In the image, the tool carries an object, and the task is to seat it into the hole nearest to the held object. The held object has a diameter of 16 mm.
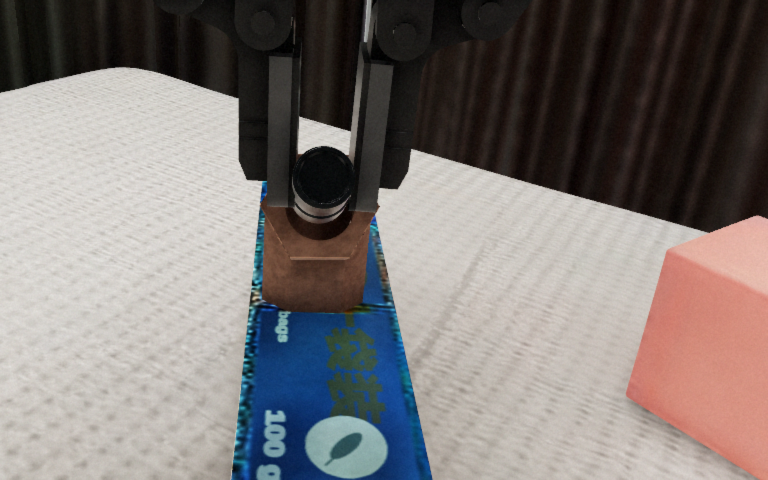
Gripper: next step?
Move the object 2.5 mm toward the bottom of the picture. Then slide it straight in.

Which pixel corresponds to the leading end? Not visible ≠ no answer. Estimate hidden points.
[318, 194]

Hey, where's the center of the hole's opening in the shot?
[320, 205]

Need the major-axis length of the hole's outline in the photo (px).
70 px

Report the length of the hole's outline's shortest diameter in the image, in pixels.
69 px

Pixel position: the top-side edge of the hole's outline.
[320, 171]

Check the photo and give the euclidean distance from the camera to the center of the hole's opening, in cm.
22.3 cm

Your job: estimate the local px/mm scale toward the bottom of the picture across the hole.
3.5

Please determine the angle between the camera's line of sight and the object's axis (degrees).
5 degrees

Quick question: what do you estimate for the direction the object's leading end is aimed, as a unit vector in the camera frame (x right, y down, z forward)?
[-0.11, 0.03, 0.99]

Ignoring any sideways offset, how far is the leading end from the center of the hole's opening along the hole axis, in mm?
Can't tell exactly when looking along the axis: roughly 2 to 25 mm. A side view would help.

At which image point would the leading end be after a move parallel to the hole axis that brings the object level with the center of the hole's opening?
[318, 196]

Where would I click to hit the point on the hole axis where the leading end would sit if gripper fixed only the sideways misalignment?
[320, 203]
